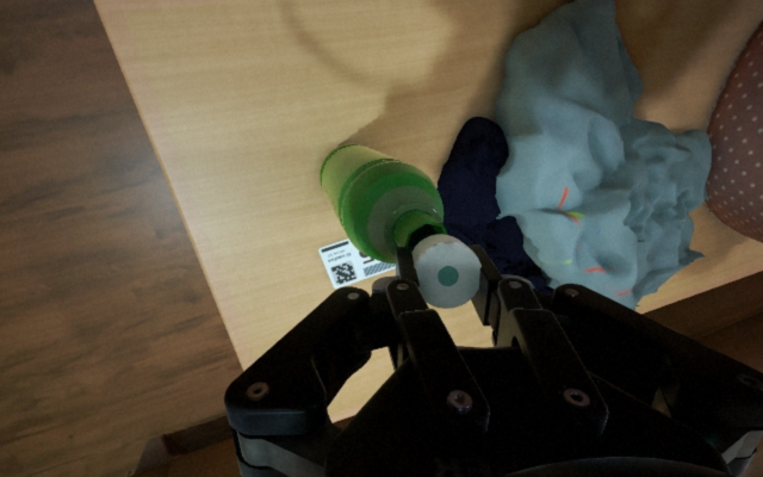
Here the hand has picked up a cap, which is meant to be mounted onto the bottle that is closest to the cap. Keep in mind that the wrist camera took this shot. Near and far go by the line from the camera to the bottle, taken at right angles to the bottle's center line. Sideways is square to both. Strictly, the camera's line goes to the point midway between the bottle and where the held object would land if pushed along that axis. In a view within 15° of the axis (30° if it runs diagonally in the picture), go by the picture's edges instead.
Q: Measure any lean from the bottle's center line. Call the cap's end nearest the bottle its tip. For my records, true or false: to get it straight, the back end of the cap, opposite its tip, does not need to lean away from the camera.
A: False
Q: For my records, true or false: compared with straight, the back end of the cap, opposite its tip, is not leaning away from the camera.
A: True
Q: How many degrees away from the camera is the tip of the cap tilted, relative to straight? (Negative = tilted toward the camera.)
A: 17.1°
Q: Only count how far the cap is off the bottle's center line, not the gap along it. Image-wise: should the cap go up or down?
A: Up
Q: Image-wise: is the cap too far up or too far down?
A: Too far down
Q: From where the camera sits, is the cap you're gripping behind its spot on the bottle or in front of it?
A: Behind
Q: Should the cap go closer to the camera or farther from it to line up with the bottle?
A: Closer
